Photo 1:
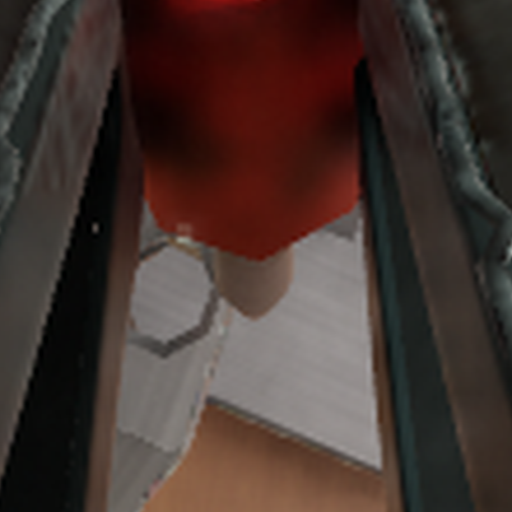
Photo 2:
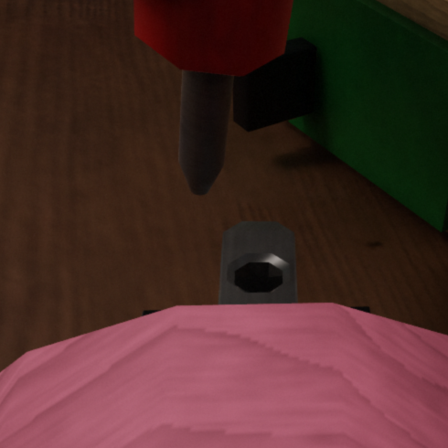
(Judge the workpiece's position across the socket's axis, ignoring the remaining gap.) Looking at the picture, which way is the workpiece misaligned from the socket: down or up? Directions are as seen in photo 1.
Down

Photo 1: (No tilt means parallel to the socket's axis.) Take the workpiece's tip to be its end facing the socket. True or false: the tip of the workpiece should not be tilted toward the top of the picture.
False

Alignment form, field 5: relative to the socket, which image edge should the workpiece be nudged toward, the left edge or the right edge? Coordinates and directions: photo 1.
Left edge

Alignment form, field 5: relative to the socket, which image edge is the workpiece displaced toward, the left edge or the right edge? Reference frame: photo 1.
Right edge

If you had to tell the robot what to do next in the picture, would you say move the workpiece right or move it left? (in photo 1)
I'd say move it left.
